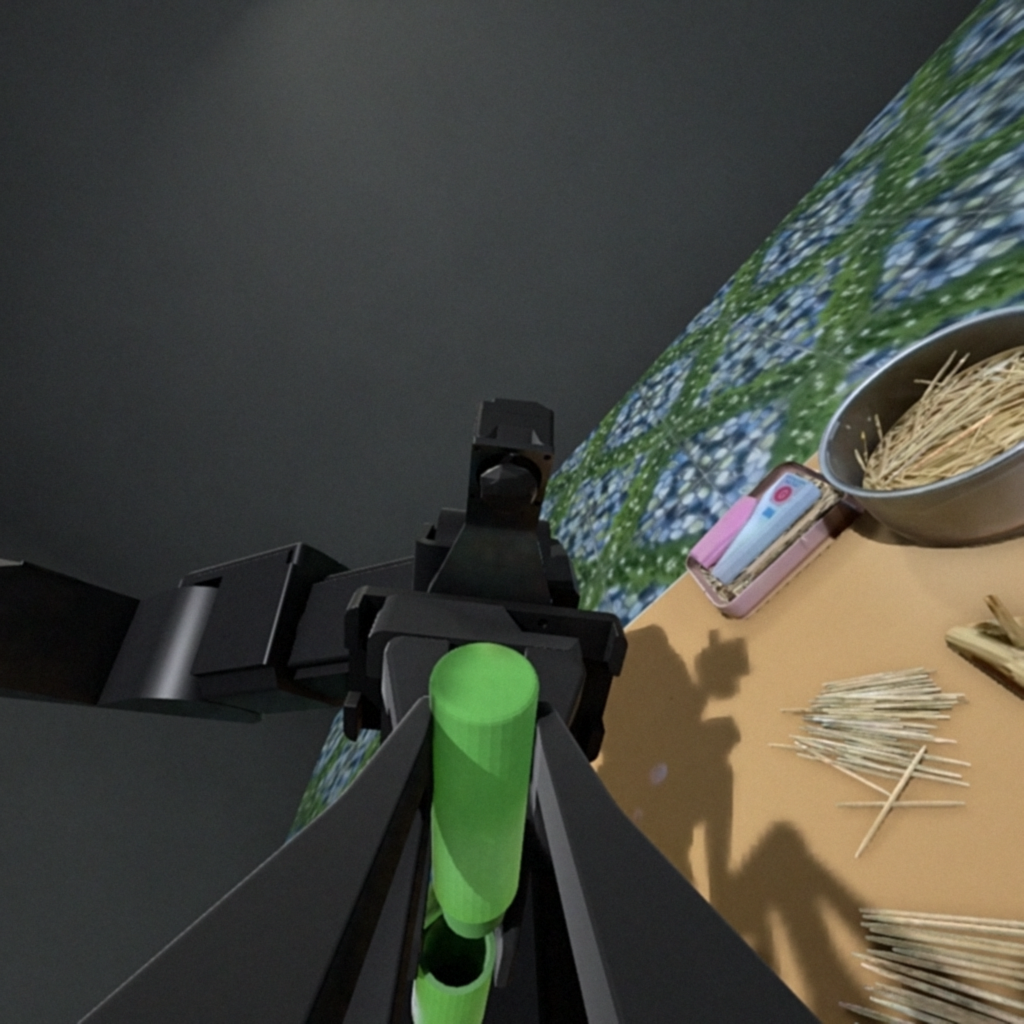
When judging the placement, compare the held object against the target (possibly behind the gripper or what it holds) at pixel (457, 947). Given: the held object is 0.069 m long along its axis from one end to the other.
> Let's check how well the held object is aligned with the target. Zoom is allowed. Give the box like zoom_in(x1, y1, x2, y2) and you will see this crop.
zoom_in(300, 694, 630, 1024)
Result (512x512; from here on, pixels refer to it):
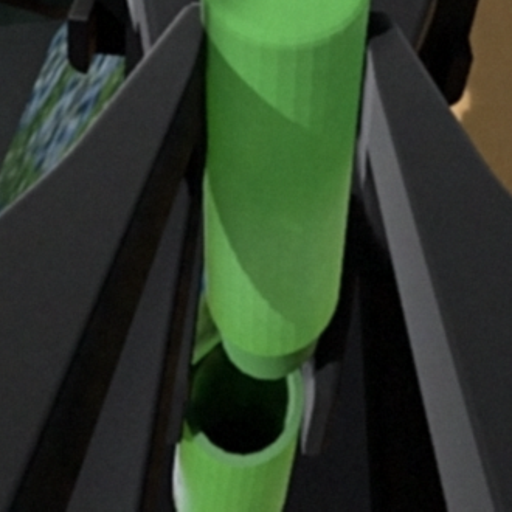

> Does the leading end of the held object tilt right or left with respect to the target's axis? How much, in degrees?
Right, 4.1°

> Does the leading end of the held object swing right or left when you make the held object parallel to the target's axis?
Left

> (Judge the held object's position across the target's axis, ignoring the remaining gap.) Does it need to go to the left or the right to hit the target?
left

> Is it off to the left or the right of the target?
right

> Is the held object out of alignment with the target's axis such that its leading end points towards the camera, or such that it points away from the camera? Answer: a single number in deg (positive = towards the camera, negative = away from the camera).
-3.9

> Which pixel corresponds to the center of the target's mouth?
(243,393)

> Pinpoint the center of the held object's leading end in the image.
(270,322)

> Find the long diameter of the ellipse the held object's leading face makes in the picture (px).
110 px

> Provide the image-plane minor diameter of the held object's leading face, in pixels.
99 px

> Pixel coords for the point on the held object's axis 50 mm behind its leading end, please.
(281,87)

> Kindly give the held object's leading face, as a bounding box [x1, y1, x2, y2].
[220, 270, 320, 379]

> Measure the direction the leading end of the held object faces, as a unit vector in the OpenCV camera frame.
[-0.06, 0.89, 0.45]

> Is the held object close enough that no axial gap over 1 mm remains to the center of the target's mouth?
No

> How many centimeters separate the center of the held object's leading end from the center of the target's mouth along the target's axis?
1.75 cm
